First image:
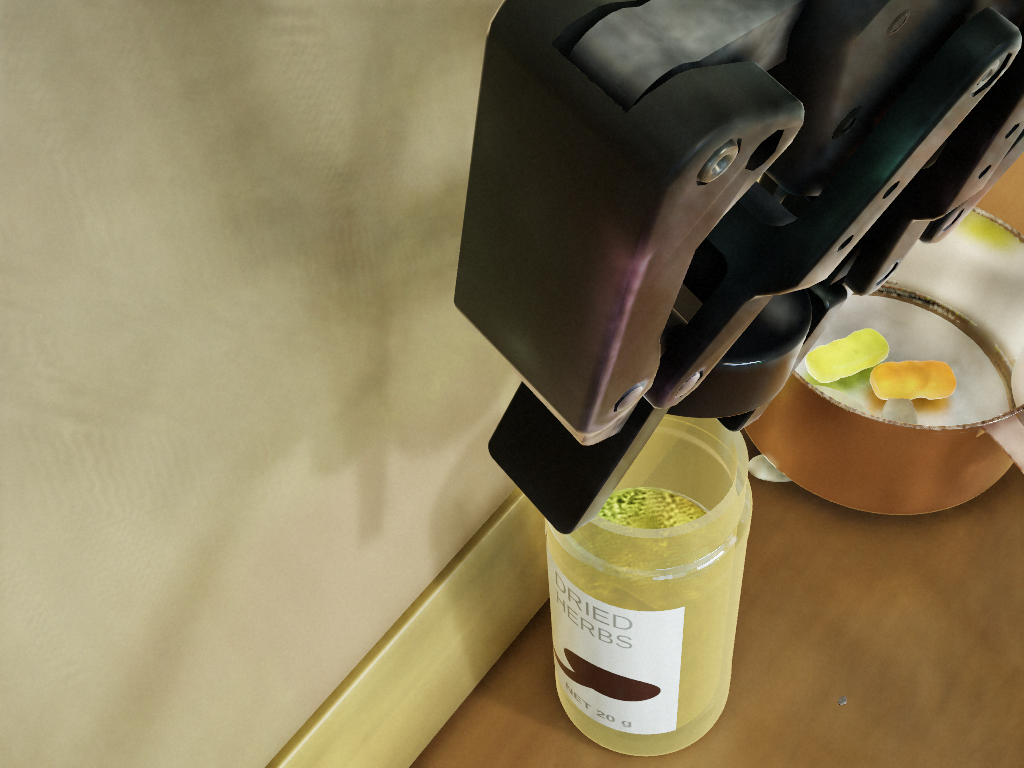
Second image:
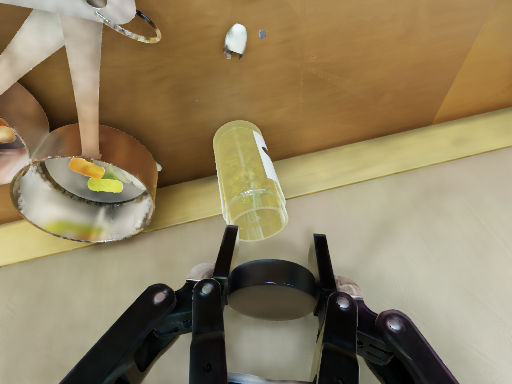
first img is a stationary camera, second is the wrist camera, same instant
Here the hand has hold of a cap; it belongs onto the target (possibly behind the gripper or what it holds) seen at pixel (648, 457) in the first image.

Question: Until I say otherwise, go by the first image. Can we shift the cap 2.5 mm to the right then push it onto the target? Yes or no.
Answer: No. That move goes the wrong way. Tilt the cap's rear end 14° to the left and 8° nearer to the camera, pivoting on its leading end. Shift the cap 2.5 mm to the left. Then guide it straight on.
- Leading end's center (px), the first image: (666, 331)
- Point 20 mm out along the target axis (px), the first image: (650, 388)
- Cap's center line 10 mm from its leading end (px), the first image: (682, 285)
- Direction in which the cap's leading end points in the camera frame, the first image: [-0.20, 0.74, 0.65]
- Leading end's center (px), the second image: (271, 281)
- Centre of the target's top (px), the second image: (258, 225)
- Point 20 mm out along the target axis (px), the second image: (265, 254)
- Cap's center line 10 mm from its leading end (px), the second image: (271, 300)
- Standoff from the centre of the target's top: 36.3 mm
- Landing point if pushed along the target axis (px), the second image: (257, 223)
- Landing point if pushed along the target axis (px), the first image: (661, 462)
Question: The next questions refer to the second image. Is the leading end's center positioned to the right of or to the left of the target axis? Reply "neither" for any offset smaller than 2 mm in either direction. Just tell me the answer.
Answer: neither
